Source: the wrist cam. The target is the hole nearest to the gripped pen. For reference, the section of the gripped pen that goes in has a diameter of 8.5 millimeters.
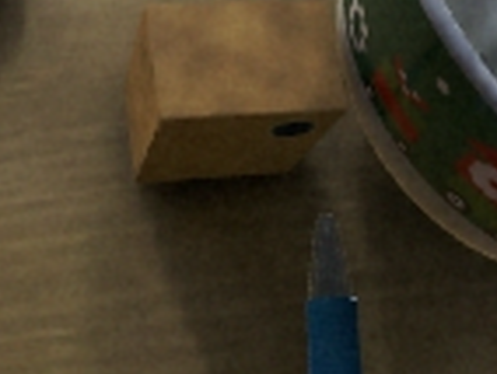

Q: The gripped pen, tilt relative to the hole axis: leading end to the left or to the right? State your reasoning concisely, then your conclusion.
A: Leading end at (326, 216)
20 mm back along its center line: (331, 315)
If it were straight, that would be at (341, 315)
The difference has a component of 9.4 px to the left
At about 5.07 px/mm, that's 9.4 / 5.07 = 1.9 mm
Its rear end leans asin(1.9 / 20) = 5° that way, so its leading end points to the right
Final answer: right
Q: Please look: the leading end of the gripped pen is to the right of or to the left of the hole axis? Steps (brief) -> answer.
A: Leading end at (326, 216), hole at (292, 129)
Gap along the axis ≈ 22.1 mm
Pushed straight in, it lands at (308, 112)
Its miss has a component of 18.9 px to the right
Scale that way ≈ 4.76 px/mm
Offset = 18.9 / 4.76 = 4.0 mm
Final answer: right
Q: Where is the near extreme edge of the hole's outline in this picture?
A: (291, 122)
